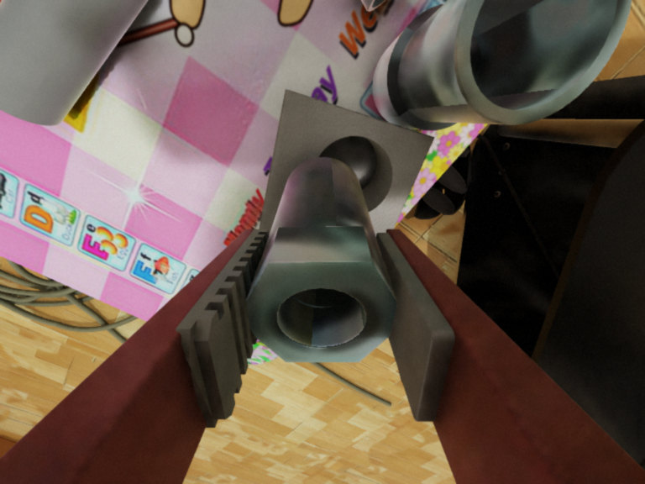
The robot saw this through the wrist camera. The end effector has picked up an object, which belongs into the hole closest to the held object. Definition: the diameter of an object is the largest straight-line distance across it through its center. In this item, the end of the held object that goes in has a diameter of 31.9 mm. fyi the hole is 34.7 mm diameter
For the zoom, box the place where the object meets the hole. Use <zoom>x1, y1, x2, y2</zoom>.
<zoom>190, 50, 510, 370</zoom>
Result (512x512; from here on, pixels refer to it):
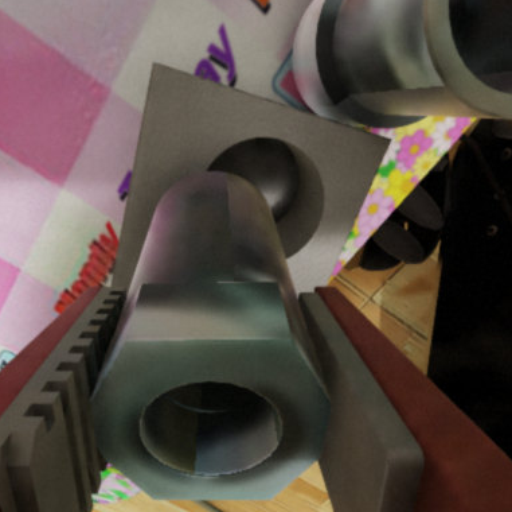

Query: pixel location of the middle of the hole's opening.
(260, 206)

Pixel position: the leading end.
(213, 232)

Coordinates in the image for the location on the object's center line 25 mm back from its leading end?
(212, 281)

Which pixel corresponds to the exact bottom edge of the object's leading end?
(213, 284)

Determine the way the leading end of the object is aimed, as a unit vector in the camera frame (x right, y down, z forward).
[0.01, -0.57, 0.82]

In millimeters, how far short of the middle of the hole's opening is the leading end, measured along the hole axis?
Unclear from nearly end-on: probably 0 to 10 mm. A look from the side would settle it.

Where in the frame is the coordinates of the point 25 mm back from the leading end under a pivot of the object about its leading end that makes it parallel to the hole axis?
(212, 265)

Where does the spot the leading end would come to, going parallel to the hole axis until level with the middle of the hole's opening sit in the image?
(213, 225)

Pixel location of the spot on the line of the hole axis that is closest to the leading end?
(263, 212)

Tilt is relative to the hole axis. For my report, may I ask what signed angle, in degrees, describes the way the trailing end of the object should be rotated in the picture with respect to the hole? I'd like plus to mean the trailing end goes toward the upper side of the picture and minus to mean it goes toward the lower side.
+8.5°

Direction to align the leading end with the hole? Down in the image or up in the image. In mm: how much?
5.4 mm up

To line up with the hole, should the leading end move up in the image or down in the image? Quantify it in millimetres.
5.4 mm up

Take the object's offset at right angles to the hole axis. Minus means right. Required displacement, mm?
-12.8 mm

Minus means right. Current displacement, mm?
12.8 mm
